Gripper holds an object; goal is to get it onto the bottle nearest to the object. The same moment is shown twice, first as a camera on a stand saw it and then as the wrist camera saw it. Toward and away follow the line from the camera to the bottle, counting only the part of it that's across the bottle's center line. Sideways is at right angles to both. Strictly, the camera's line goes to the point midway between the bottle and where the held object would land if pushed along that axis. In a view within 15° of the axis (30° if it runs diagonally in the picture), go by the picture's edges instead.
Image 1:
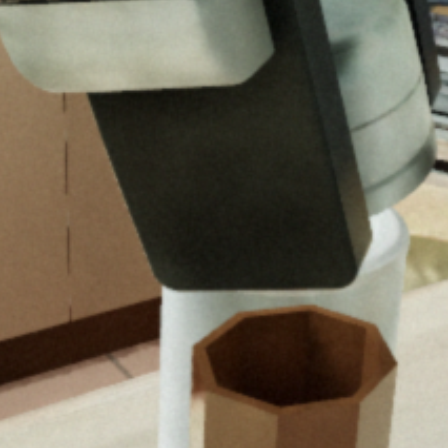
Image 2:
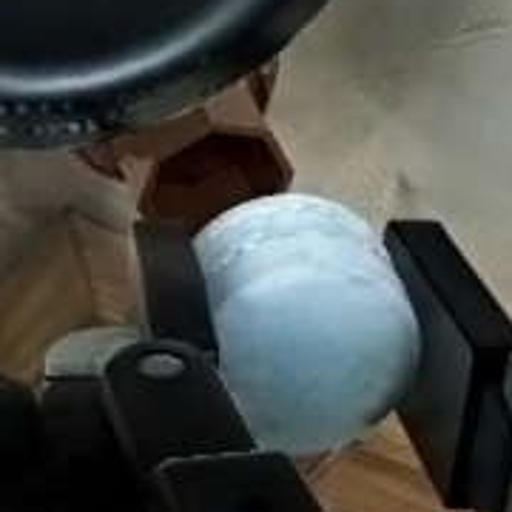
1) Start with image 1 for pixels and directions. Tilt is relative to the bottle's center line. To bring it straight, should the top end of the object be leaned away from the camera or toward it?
Lean it 6 degrees away from the camera.
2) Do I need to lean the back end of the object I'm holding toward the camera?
No.
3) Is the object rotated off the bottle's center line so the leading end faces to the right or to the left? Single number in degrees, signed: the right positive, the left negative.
13
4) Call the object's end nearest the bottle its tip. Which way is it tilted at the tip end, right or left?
right
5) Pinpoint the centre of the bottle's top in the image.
[296, 355]
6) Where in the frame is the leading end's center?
[309, 166]
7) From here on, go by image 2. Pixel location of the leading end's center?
[280, 290]
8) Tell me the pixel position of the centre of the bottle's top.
[215, 190]
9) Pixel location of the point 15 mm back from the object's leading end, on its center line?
[301, 349]
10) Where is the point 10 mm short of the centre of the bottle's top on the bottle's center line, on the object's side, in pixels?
[235, 230]
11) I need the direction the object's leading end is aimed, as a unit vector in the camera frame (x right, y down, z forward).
[-0.04, -0.48, 0.88]
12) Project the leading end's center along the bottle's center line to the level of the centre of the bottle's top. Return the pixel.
[227, 186]
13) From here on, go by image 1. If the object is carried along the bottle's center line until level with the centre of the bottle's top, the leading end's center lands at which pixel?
[296, 346]
